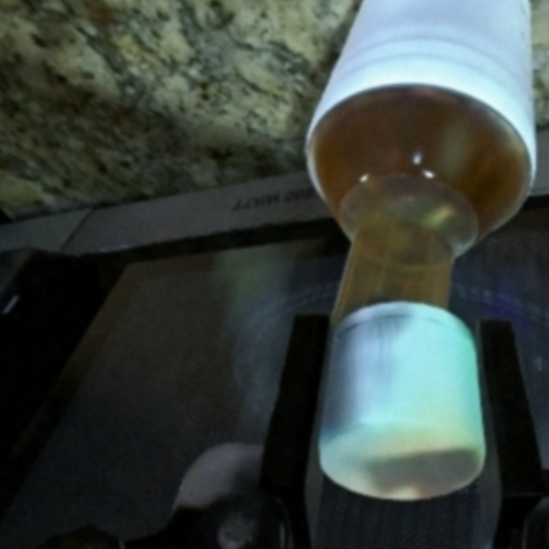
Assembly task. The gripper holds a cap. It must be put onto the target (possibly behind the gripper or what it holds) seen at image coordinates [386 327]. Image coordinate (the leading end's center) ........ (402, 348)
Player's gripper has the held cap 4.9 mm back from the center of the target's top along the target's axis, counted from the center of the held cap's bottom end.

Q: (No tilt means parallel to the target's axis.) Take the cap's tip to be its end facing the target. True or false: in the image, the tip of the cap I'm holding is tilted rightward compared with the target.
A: False

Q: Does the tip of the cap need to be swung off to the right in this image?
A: Yes.

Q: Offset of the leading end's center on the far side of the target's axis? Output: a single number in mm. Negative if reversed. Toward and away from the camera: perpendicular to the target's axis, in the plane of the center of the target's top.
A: -1.0

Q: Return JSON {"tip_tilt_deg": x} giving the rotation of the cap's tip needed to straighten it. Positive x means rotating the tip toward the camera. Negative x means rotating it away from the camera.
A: {"tip_tilt_deg": 5}

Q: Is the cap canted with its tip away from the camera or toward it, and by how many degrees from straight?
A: Tip away from the camera, 5°

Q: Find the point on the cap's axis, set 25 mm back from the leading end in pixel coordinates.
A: (400, 470)

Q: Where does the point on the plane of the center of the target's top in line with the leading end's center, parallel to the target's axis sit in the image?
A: (405, 328)

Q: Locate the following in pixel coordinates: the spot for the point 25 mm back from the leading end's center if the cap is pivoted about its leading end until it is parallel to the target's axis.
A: (383, 472)
